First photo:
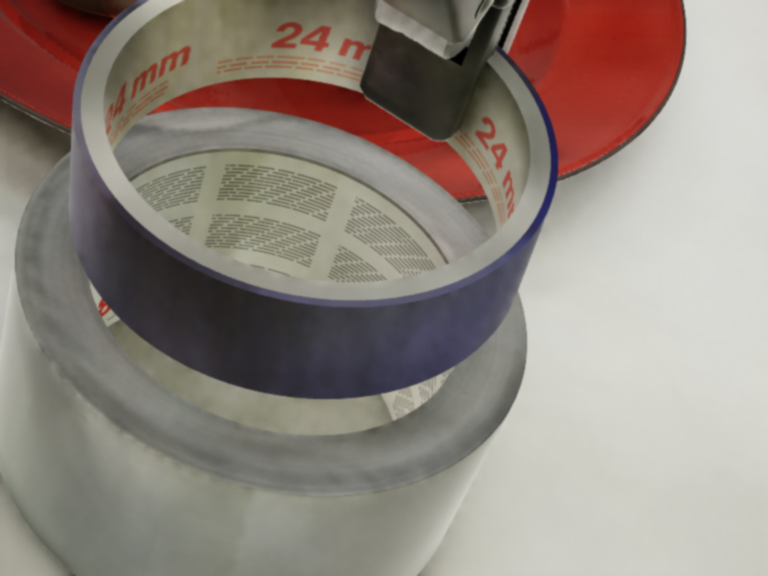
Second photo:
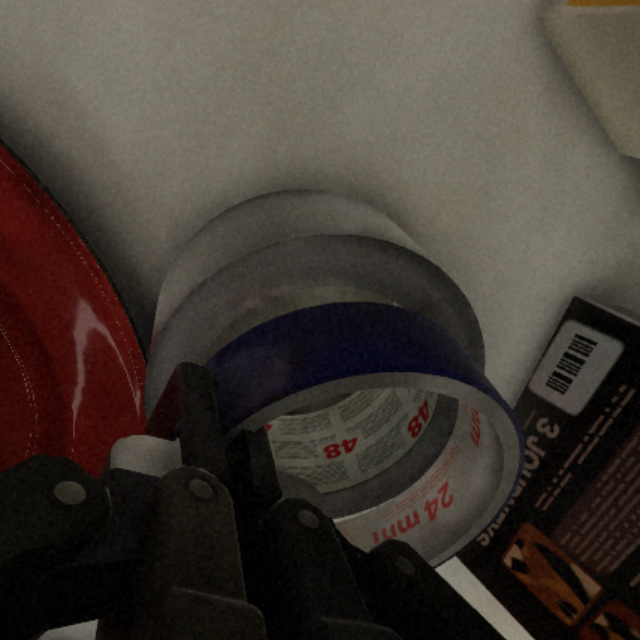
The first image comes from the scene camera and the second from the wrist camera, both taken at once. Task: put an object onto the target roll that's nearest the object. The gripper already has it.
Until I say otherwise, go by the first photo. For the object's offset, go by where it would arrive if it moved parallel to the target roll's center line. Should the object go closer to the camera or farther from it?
Closer

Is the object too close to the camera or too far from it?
Too far

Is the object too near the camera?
No

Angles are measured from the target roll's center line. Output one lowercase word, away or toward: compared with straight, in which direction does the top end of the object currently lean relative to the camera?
toward

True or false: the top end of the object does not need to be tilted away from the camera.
False

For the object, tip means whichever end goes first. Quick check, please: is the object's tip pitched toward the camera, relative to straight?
No

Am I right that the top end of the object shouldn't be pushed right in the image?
No

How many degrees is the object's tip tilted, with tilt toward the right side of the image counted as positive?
5.0°

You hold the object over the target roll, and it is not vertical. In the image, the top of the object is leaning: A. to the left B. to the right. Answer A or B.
A
